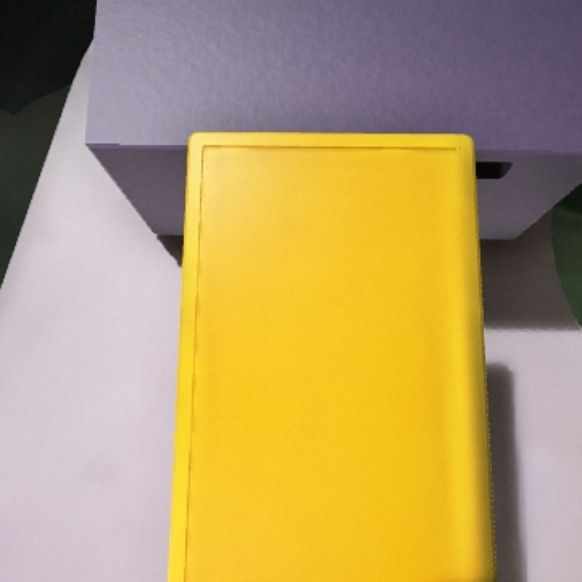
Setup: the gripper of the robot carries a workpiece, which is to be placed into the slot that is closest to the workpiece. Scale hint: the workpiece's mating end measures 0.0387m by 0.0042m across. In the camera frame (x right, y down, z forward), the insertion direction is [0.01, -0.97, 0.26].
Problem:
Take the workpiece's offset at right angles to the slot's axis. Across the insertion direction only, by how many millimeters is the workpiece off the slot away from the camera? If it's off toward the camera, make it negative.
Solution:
-22 mm

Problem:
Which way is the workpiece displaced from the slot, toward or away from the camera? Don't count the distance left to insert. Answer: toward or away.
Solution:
toward

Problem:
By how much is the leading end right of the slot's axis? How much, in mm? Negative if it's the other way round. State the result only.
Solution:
-6

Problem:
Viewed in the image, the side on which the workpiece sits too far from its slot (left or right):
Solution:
Left

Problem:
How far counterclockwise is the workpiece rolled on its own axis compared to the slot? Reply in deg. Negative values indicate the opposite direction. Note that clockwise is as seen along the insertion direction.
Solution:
3

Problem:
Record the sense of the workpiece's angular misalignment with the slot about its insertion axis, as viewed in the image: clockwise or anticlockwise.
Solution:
anticlockwise

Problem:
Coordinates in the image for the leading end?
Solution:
(329, 134)

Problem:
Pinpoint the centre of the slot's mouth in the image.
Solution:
(373, 168)

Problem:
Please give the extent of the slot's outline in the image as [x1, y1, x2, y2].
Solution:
[236, 157, 515, 179]

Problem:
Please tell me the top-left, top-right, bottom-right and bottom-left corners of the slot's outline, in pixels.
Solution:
(236, 157), (515, 162), (501, 179), (240, 175)

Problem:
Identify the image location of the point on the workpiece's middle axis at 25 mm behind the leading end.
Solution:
(329, 318)

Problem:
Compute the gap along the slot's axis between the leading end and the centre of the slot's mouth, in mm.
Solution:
2 mm

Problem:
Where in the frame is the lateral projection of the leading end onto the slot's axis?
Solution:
(373, 181)

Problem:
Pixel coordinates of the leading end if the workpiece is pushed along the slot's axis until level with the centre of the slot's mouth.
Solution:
(330, 120)

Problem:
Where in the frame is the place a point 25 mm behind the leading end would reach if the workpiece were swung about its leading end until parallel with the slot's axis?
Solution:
(328, 318)
